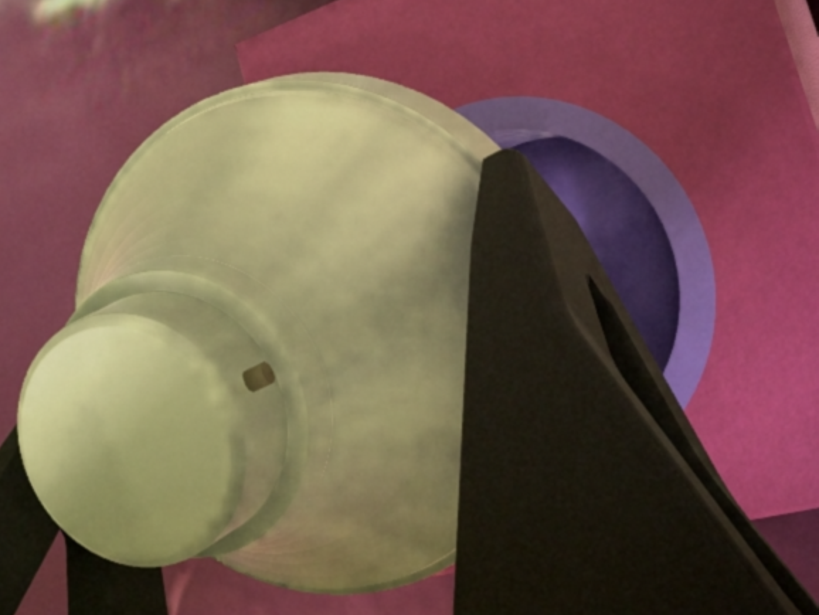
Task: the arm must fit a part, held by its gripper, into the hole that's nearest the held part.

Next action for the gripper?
Tilt the part's tail end 8.2° up in the image and 5.4° away from the camera, pivoting on its leading end. Move the part 11.5 mm away from the camera. Then guide it straight in.
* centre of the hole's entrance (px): (511, 294)
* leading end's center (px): (326, 327)
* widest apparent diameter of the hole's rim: 332 px
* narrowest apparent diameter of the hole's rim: 313 px
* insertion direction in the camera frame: [0.50, 0.00, 0.86]
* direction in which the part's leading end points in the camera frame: [0.40, -0.13, 0.91]
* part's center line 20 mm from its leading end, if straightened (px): (235, 342)
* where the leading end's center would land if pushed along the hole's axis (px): (572, 286)
